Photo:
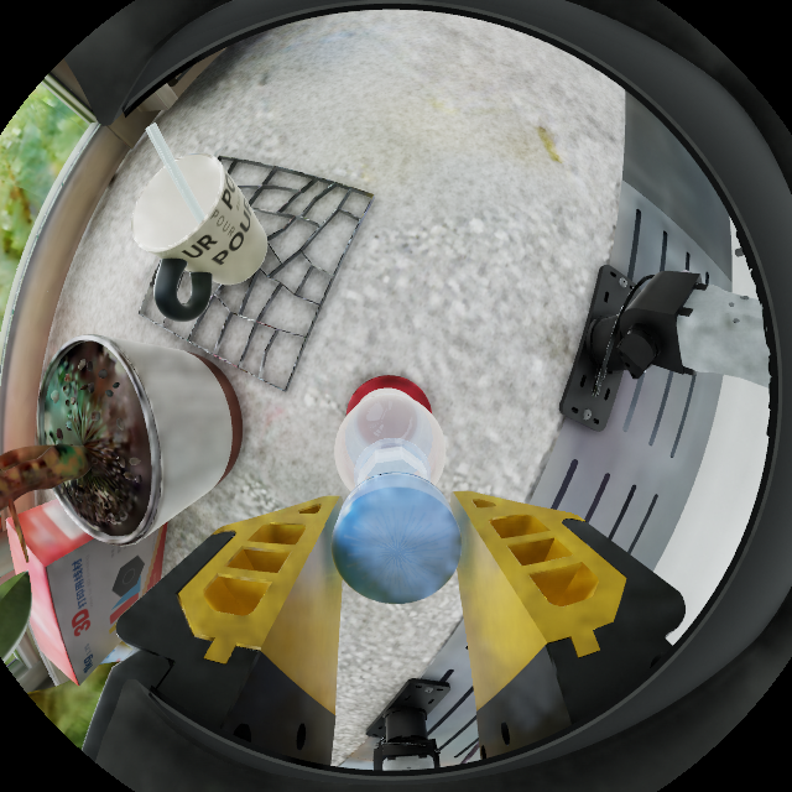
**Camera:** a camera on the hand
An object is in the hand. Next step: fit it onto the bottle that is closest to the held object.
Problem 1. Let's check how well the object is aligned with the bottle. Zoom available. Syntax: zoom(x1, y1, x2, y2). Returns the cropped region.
zoom(290, 410, 510, 630)
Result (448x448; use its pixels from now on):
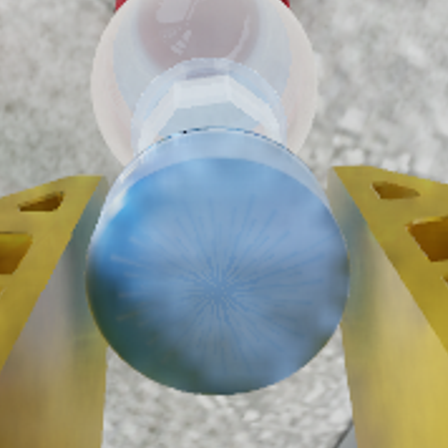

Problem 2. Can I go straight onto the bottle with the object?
No. Swing the object's tail end 6° away from the viewer, pivoting on its leading end. Move the object 1.8 mm toward the viewer. Then slide it straight on.
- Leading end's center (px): (216, 236)
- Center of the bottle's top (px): (212, 165)
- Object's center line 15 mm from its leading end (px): (217, 277)
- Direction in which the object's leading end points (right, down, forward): [-0.01, 0.06, 1.00]
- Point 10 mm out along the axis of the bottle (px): (214, 185)
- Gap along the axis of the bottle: 25.7 mm
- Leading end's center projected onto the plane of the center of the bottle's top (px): (211, 174)
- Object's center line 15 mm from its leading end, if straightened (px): (221, 288)
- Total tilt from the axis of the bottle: 6°
